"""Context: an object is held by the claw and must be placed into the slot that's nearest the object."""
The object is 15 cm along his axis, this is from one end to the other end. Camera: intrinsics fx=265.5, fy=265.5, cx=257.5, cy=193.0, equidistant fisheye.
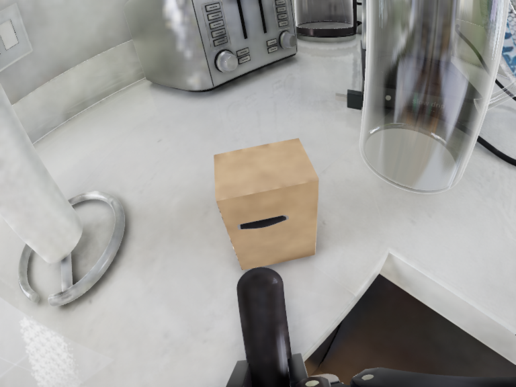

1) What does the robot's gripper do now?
Swing the object's tail end 5.6° to the near side, pivoting on its leading end. Shift the object 0.79 cm right and 1.50 cm to the near side. Then slide it straight in.
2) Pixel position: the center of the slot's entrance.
(263, 223)
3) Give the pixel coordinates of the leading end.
(257, 268)
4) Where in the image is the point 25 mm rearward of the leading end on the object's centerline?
(263, 310)
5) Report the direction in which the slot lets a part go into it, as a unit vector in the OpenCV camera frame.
[-0.15, -0.68, 0.72]
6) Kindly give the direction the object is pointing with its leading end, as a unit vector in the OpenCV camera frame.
[-0.13, -0.75, 0.65]
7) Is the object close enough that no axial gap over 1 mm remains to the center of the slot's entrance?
no
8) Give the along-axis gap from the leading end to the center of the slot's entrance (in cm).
1.87
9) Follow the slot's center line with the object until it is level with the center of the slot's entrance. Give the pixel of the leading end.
(252, 241)
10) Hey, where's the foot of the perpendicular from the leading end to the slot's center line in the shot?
(269, 251)
